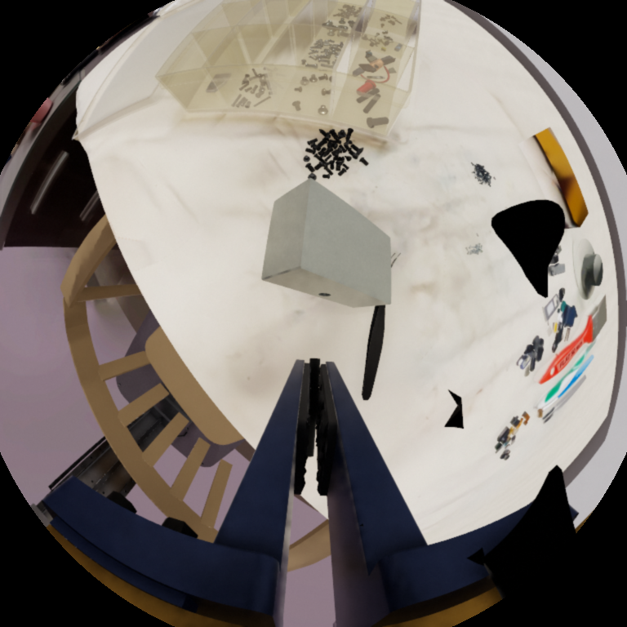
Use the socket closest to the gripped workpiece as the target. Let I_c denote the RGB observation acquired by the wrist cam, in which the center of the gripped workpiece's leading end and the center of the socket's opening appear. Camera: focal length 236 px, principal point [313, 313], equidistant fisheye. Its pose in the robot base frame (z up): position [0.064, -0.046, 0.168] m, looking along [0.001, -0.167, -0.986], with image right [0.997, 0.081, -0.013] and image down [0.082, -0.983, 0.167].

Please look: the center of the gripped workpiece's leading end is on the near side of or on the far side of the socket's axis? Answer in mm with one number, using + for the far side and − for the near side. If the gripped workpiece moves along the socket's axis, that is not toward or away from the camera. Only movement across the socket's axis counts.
-0.3

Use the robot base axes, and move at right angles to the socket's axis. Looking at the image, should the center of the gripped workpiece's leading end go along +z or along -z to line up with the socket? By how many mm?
0.2 mm -z

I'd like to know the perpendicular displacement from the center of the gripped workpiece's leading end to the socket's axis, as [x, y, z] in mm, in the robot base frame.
[2.1, -0.1, -0.2]

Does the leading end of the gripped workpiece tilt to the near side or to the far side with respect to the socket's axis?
Far side

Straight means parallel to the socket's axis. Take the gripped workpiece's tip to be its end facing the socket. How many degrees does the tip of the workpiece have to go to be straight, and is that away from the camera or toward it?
5°, toward the camera

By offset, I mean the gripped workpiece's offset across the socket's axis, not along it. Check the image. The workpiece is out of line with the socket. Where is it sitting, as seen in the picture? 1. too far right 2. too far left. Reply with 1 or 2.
2

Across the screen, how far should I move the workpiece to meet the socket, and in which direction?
2.1 mm to the right

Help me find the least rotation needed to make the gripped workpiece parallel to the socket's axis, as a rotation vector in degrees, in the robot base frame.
[5, 0, -1]

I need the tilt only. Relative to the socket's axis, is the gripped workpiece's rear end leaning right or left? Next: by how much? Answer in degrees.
1° right

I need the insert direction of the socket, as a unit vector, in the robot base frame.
[0.00, 0.95, -0.32]
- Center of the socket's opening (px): [324, 294]
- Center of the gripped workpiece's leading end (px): [315, 358]
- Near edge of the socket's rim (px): [324, 293]
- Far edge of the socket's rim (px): [324, 296]
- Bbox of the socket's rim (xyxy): [318, 293, 330, 296]
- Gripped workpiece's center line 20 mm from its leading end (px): [312, 402]
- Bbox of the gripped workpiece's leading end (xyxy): [309, 358, 320, 359]
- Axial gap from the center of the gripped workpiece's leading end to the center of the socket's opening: 29.6 mm
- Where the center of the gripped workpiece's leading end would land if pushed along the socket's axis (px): [320, 294]
